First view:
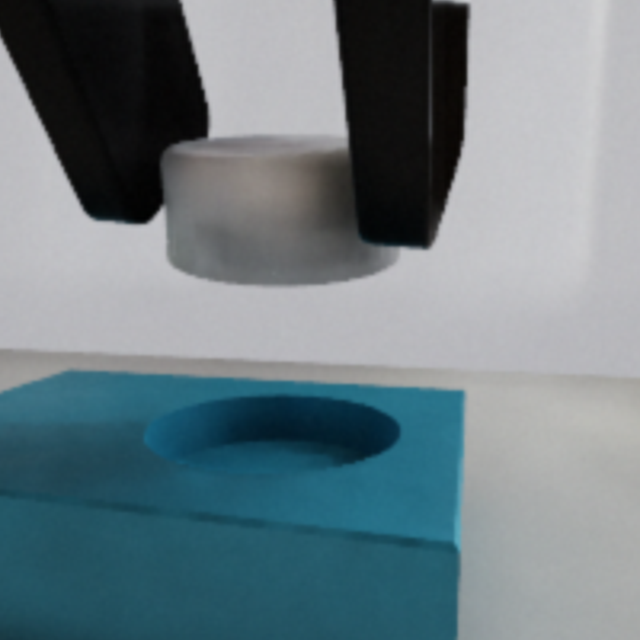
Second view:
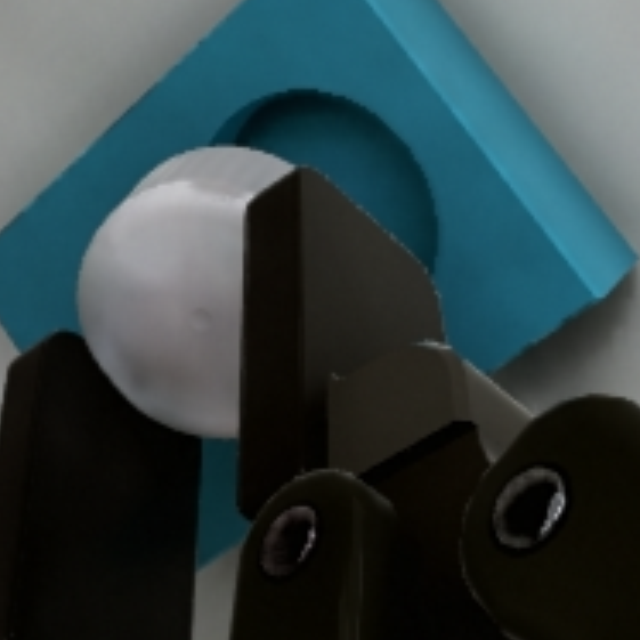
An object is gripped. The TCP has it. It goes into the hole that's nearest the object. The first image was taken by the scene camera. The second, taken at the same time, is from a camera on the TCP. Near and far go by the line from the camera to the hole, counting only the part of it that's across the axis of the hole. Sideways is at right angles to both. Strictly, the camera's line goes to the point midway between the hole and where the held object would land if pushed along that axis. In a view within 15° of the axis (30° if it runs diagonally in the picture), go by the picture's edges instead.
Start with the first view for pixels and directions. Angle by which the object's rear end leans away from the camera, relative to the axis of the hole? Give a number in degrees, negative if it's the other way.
-14

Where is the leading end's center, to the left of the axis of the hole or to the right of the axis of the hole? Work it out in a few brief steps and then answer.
Leading end at [283, 250], hole at [273, 426]
Gap along the axis ≈ 22.8 mm
Pushed straight in, it lands at [286, 430]
Its miss has a component of 13.0 px to the right
Scale that way ≈ 7.68 px/mm
Offset = 13.0 / 7.68 = 1.7 mm
So: right

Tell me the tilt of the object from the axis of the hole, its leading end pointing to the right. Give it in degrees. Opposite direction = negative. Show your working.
Leading end at [283, 250]
10 mm back along its center line: [282, 166]
If it were straight, that would be at [281, 166]
The difference has a component of 0.2 px to the right
At about 8.52 px/mm, that's 0.2 / 8.52 = 0.0 mm
Its rear end leans asin(0.0 / 10) = 0° that way
So: 0

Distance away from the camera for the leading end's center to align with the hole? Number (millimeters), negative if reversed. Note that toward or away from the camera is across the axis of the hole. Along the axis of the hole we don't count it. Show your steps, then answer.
The first view: leading end at [283, 250], hole at [273, 426]
The second view: leading end at [236, 270], hole at [309, 223]
Let g be the gap along the axis, d the offset away from the first view's camera, and s the offset to the right in the first view
s ≈ 1.7 mm
In the first view it looks 21.2 mm out along the axis: 0.96 g + 0.3 d = 21.2
In the second view it looks 0.8 mm across the axis (down is positive): -0.89 d - 0.45 s = 0.8
Solving: g = 22.6 mm, d = -1.8 mm
So: 1.8
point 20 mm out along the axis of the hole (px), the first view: [270, 273]
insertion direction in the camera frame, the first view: [0.01, 0.98, 0.18]
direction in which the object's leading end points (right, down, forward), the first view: [0.01, 0.91, 0.41]
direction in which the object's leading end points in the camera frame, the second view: [0.28, -0.28, 0.92]
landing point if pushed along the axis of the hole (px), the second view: [327, 221]

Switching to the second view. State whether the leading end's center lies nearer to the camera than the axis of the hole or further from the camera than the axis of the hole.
nearer

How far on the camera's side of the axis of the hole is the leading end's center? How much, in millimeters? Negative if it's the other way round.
2.3
